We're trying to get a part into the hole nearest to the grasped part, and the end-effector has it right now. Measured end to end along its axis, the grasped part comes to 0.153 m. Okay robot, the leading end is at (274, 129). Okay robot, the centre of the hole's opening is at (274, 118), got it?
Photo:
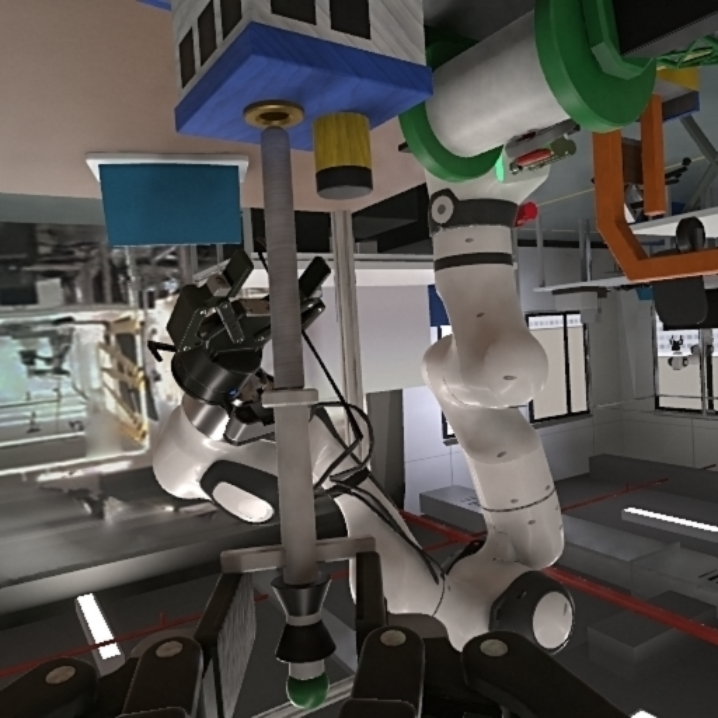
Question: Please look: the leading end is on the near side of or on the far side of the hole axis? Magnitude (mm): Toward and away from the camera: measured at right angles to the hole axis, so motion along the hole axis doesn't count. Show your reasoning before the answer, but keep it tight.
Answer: Leading end at (274, 129), hole at (274, 118)
Gap along the axis ≈ 3.7 mm
Pushed straight in, it lands at (273, 115)
Its miss has a component of 3.2 px to the near side
Scale that way ≈ 1.34 px/mm
Offset = 3.2 / 1.34 = 2.4 mm
Answer: near side, 2.4 mm

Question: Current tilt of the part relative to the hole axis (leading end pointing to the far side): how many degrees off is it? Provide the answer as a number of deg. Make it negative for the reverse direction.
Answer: 7

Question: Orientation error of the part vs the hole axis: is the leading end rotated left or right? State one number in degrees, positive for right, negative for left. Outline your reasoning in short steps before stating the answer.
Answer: Leading end at (274, 129)
50 mm back along its center line: (285, 308)
If it were straight, that would be at (286, 310)
The difference has a component of 1.6 px left
At about 3.68 px/mm, that's 1.6 / 3.68 = 0.4 mm
Its back end leans asin(0.4 / 50) = 0° that way
Answer: 0

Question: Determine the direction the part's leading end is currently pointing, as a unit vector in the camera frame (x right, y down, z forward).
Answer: [-0.07, -0.99, 0.08]

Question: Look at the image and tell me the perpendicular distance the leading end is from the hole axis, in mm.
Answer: 2.4 mm
